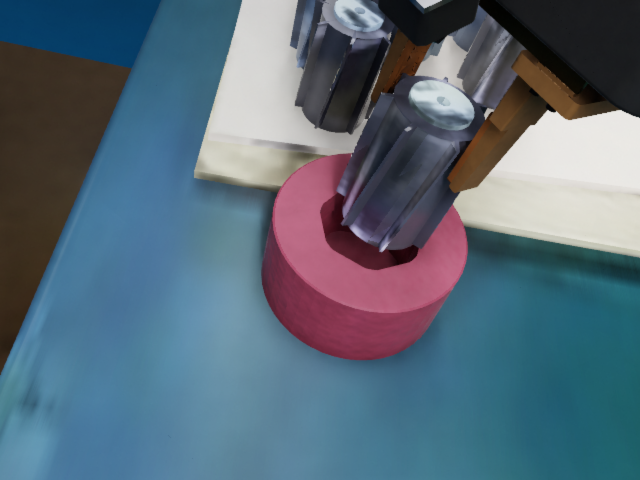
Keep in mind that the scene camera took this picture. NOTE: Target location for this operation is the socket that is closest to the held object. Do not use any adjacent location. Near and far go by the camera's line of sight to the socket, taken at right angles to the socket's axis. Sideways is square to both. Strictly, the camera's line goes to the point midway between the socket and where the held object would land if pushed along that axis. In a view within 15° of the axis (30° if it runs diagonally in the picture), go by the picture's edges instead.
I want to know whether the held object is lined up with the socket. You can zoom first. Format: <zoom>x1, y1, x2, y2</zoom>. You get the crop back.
<zoom>270, 30, 540, 300</zoom>
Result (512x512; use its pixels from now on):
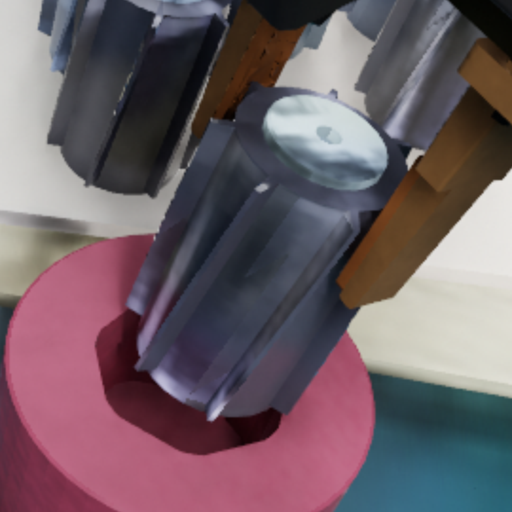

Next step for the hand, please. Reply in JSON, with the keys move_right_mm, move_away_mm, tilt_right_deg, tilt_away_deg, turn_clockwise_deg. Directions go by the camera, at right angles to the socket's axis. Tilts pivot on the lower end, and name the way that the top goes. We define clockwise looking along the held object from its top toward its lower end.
{"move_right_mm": -2.8, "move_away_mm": -4.9, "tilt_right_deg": -4, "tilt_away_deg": -6, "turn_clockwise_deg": 0}
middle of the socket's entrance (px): (193, 370)
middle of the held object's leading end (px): (212, 354)
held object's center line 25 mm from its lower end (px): (249, 285)
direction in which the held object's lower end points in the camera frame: [-0.28, 0.63, 0.72]
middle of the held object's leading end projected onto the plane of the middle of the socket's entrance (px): (209, 361)
